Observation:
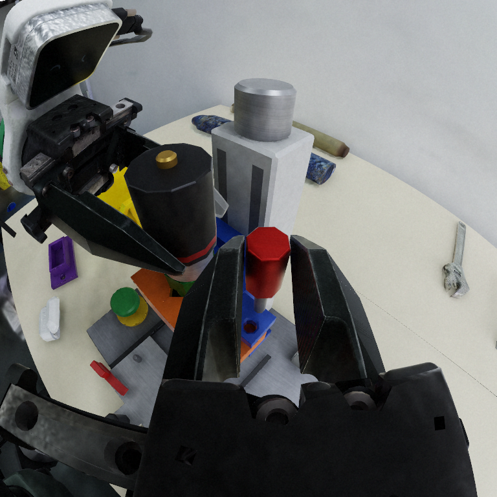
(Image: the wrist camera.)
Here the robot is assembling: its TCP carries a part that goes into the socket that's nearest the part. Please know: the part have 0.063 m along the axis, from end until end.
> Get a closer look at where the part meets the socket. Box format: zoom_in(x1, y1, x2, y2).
zoom_in(210, 270, 310, 370)
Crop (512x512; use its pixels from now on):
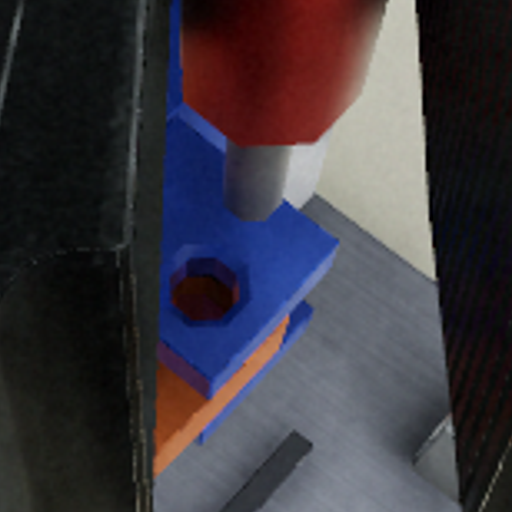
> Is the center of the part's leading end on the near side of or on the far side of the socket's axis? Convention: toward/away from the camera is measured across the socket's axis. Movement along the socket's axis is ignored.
Far side
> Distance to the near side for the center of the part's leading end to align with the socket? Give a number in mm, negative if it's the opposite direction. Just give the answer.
7.7
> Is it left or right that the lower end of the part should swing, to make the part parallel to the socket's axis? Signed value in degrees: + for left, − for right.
1
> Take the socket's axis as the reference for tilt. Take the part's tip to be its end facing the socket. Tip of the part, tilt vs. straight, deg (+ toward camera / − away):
-3°
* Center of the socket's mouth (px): (204, 285)
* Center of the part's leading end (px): (249, 211)
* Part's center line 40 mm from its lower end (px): (275, 30)
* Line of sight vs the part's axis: 22°
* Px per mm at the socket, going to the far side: 8.5
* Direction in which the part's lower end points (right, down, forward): [-0.01, 0.59, 0.81]
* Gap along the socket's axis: 4.5 mm
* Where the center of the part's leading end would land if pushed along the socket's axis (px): (246, 227)
